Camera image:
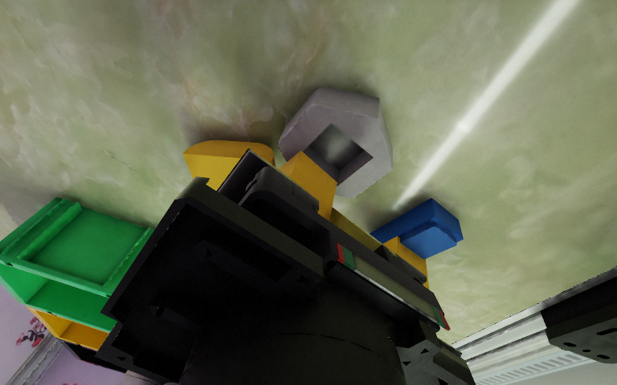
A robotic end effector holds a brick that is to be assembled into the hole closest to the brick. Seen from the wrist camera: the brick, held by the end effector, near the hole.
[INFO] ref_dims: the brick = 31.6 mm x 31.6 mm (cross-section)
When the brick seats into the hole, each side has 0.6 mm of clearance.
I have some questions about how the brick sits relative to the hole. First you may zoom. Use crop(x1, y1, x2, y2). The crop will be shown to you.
crop(180, 40, 380, 240)
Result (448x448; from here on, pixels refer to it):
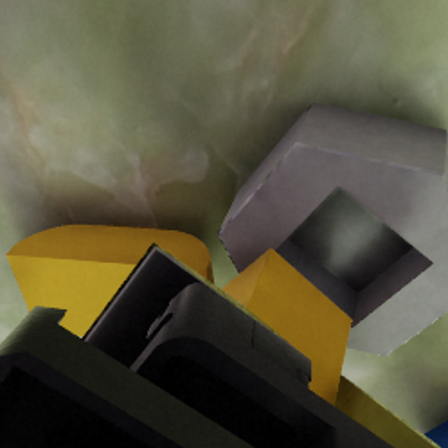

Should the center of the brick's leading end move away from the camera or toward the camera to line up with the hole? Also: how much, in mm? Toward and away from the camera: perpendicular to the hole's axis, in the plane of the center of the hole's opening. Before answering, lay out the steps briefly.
Leading end at [275, 312], hole at [345, 263]
Gap along the axis ≈ 2.6 mm
Pushed straight in, it lands at [277, 306]
Its miss has a component of 59.7 px away from the camera
Scale that way ≈ 2.79 px/mm
Offset = 59.7 / 2.79 = 21.4 mm
So: toward, 21.4 mm

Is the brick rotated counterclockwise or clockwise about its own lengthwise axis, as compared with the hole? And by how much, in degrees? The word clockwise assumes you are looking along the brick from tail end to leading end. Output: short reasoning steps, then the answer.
Across its leading end, its midline runs from [234, 277] to [314, 344]
Matched to the hole, that would run from [231, 280] to [317, 342]
So it's rolled about 5° clockwise
So: clockwise, 5°

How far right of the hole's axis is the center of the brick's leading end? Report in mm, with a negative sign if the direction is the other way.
-15.1

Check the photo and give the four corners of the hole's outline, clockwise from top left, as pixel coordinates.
[338, 185], [434, 263], [351, 328], [262, 263]

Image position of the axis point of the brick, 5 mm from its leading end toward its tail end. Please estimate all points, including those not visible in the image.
[272, 323]

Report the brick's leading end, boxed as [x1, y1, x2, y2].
[202, 247, 352, 367]

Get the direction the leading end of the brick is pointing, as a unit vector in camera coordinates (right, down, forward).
[0.20, -0.66, 0.72]

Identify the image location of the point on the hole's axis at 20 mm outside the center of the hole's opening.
[335, 310]
